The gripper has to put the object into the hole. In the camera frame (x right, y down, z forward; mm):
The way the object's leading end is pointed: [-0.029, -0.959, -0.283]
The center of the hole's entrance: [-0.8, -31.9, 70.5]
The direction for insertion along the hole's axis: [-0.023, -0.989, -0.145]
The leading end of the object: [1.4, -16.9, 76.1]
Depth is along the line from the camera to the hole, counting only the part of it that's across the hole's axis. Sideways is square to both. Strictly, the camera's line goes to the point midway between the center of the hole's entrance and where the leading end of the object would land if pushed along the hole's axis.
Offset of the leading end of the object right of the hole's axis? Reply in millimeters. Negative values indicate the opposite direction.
1.8
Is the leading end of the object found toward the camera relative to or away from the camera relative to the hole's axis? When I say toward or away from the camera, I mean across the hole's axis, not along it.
Away
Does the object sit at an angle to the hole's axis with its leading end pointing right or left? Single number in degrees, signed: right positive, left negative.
0
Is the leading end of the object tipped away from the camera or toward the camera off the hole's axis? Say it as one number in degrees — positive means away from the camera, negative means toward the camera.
-8
